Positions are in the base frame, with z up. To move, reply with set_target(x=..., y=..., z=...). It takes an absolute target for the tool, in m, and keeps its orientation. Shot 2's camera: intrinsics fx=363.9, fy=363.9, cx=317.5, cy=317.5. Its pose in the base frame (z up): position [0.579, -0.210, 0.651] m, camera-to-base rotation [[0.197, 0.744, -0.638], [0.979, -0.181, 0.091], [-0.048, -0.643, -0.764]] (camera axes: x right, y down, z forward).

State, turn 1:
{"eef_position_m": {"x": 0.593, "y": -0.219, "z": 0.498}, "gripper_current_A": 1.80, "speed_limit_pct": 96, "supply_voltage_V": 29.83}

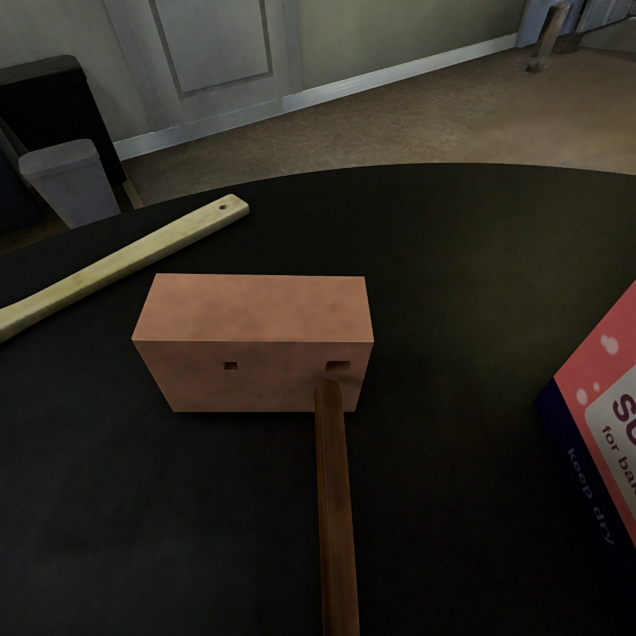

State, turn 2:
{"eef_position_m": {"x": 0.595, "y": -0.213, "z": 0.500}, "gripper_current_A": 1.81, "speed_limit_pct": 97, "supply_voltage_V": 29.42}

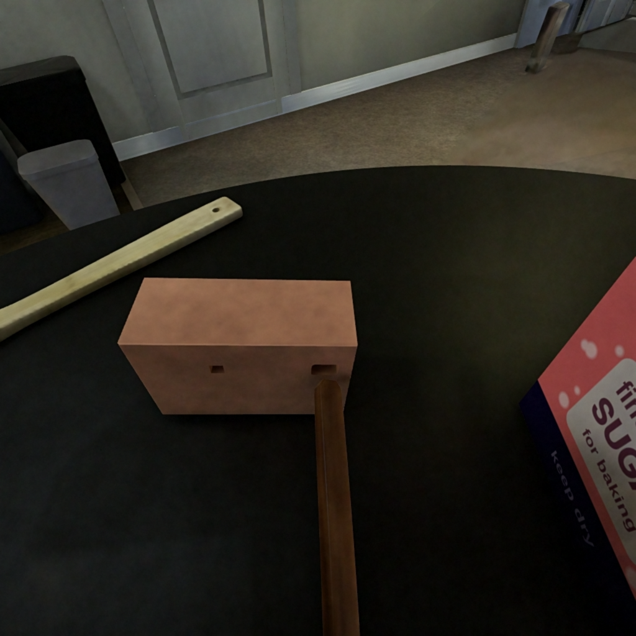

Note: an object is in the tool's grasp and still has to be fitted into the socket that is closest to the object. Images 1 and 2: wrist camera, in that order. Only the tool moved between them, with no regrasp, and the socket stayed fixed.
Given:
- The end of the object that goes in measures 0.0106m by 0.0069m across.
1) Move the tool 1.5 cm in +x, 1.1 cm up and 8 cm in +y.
set_target(x=0.610, y=-0.133, z=0.511)

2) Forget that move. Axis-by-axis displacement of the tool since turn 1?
{"x": 0.002, "y": 0.006, "z": 0.002}
